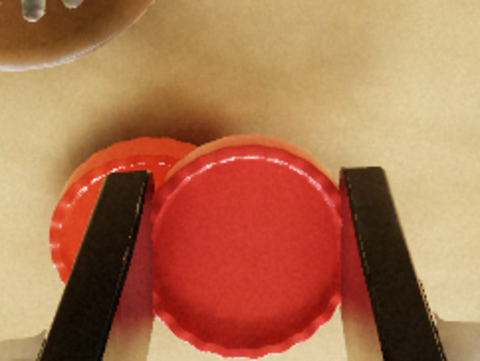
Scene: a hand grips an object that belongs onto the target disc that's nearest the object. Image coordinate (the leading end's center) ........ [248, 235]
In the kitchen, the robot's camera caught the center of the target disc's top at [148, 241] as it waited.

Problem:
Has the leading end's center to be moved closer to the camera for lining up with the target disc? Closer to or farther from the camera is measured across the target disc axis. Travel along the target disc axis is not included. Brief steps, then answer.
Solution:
Leading end at [248, 235], target disc at [148, 241]
Gap along the axis ≈ 7.4 mm
Pushed straight on, it lands at [246, 205]
Its miss has a component of 35.8 px closer to the camera
Scale that way ≈ 5.25 px/mm
Offset = 35.8 / 5.25 = 6.8 mm
Answer: No
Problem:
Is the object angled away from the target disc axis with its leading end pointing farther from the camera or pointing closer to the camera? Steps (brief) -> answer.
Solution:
Leading end at [248, 235]
10 mm back along its center line: [247, 267]
If it were straight, that would be at [251, 282]
The difference has a component of 13.7 px closer to the camera
At about 6.07 px/mm, that's 13.7 / 6.07 = 2.3 mm
Its rear end leans asin(2.3 / 10) = 13° that way, so its leading end points farther from the camera
Answer: Farther
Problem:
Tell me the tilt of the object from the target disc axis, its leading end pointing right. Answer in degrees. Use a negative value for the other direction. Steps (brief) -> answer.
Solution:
Leading end at [248, 235]
10 mm back along its center line: [247, 267]
If it were straight, that would be at [251, 282]
The difference has a component of 5.2 px left
At about 7.19 px/mm, that's 5.2 / 7.19 = 0.7 mm
Its rear end leans asin(0.7 / 10) = 4° that way, so its leading end points right
Answer: 4
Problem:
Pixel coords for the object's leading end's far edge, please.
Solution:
[240, 336]
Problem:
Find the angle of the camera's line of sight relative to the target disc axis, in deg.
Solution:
38 degrees
